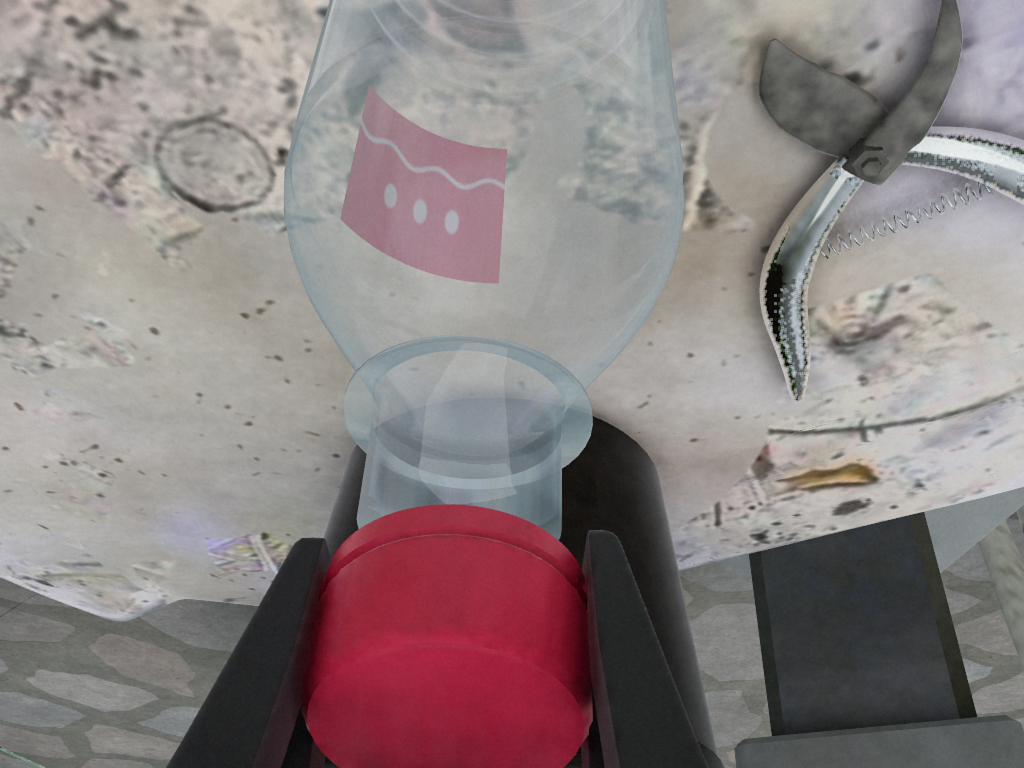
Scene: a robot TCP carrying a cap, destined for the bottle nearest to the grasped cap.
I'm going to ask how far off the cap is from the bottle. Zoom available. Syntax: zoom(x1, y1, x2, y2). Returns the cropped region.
zoom(260, 278, 750, 768)
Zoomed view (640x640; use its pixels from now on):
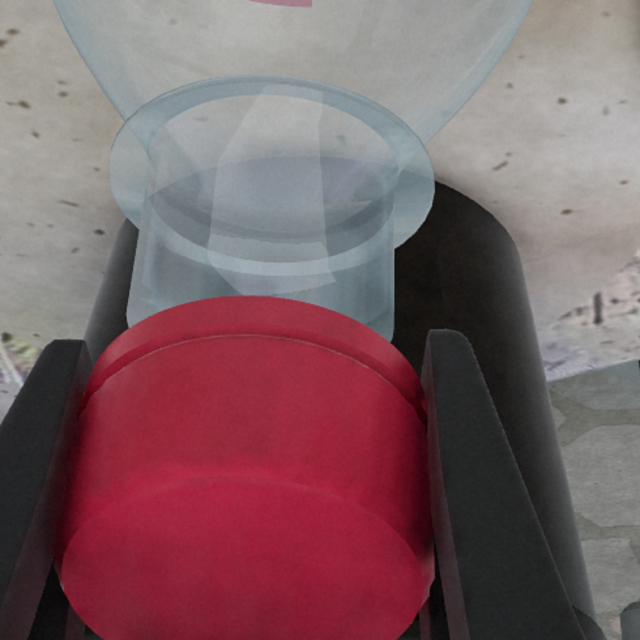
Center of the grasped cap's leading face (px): (256, 416)
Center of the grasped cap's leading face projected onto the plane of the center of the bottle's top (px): (262, 347)
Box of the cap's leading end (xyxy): [84, 295, 428, 519]
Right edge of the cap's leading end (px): (427, 429)
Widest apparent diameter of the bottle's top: 268 px
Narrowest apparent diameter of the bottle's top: 132 px
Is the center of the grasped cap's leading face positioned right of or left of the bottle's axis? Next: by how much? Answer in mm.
0.3 mm right
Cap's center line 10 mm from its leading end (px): (249, 508)
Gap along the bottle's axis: 7.2 mm
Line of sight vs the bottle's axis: 60.8 deg
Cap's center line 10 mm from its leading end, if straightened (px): (248, 522)
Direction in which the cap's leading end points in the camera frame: [0.02, -0.62, 0.79]
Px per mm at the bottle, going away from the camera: 5.3
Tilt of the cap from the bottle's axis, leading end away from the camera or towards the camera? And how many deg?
14.1 deg away
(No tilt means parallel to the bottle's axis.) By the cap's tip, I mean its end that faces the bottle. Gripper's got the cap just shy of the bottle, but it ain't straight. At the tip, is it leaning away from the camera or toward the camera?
Away
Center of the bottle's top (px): (260, 327)
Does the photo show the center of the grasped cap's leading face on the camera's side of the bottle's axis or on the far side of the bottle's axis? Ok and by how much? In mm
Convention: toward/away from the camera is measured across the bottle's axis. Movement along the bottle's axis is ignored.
4.0 mm to the far side
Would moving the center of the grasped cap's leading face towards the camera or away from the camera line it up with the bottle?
Towards
